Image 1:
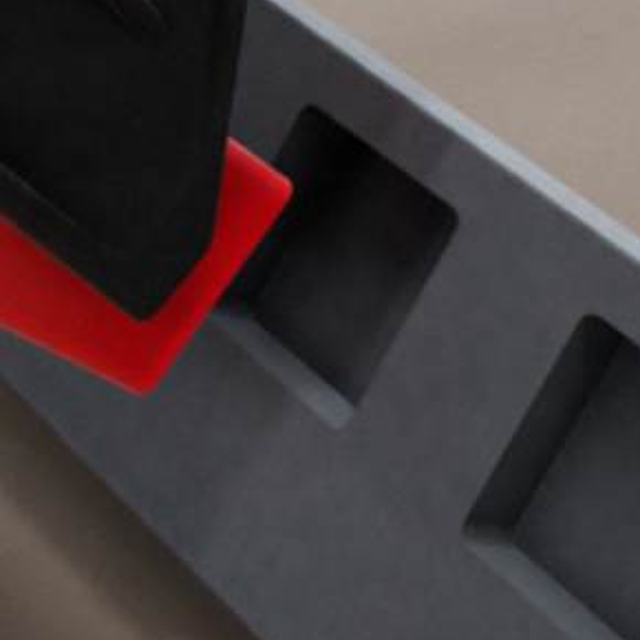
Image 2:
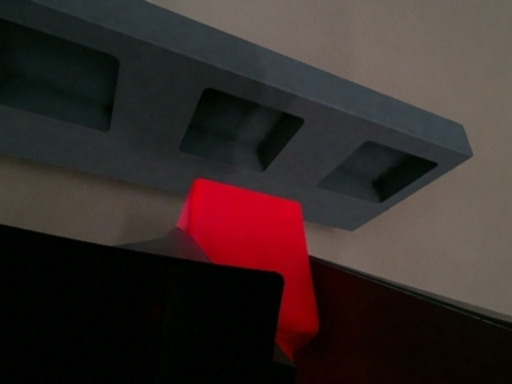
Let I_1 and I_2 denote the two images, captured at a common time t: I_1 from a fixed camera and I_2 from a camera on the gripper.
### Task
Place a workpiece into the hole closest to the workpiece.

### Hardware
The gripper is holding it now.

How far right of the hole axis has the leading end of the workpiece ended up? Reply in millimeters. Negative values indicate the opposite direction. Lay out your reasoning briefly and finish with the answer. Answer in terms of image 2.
Leading end at (232, 224), hole at (238, 136)
Gap along the axis ≈ 31.3 mm
Pushed straight in, it lands at (237, 139)
Its miss has a component of 1.0 px left
Scale that way ≈ 3.03 px/mm
Offset = 1.0 / 3.03 = 0.3 mm
Answer: -0.3

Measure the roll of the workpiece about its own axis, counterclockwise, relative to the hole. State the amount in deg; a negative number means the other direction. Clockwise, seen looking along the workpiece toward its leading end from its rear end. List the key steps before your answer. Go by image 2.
Across its leading end, its midline runs from (180, 213) to (280, 234)
Matched to the hole, that would run from (181, 211) to (279, 235)
So it's rolled about 2° counterclockwise
Answer: 2

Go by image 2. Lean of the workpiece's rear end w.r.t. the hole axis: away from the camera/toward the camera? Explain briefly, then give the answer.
Leading end at (232, 224)
10 mm back along its center line: (232, 253)
If it were straight, that would be at (230, 257)
The difference has a component of 3.0 px toward the camera
At about 1.35 px/mm, that's 3.0 / 1.35 = 2.2 mm
Its rear end leans asin(2.2 / 10) = 13° that way, so its leading end points away from the camera
Answer: toward

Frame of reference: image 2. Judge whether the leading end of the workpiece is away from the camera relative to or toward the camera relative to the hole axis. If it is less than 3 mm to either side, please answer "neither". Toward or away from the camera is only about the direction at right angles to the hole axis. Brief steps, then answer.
Image 2: leading end at (232, 224), hole at (238, 136)
Image 1: leading end at (150, 236), hole at (323, 262)
Let g be the gap along the axis, d the offset away from image 2's camera, and s the offset to the right in image 2
s ≈ -0.3 mm
In image 2 it looks 25.2 mm out along the axis: 0.77 g + 0.64 d = 25.2
In image 1 it looks 1.8 mm across the axis (down is positive): 1.0 d + 0.01 s = 1.8
Solving: g = 31.2 mm, d = 1.8 mm
Answer: neither

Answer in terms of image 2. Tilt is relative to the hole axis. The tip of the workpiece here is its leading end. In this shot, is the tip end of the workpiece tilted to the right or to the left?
It's tilted to the left.

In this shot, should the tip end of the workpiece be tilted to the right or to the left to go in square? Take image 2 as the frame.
It should be tilted to the right.
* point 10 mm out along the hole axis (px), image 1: (273, 250)
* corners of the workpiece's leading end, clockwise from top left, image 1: (154, 83), (299, 188), (145, 402), (10, 281)
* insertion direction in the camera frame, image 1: [0.56, 0.19, 0.80]
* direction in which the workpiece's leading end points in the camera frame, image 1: [0.47, 0.40, 0.79]
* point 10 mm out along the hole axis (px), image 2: (237, 160)
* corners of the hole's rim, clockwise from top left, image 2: (205, 85), (307, 119), (262, 173), (177, 150)
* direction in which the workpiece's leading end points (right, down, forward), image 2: [-0.04, -0.72, 0.69]
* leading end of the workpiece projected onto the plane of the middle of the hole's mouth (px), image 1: (318, 275)

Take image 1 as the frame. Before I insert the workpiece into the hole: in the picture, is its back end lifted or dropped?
Lifted
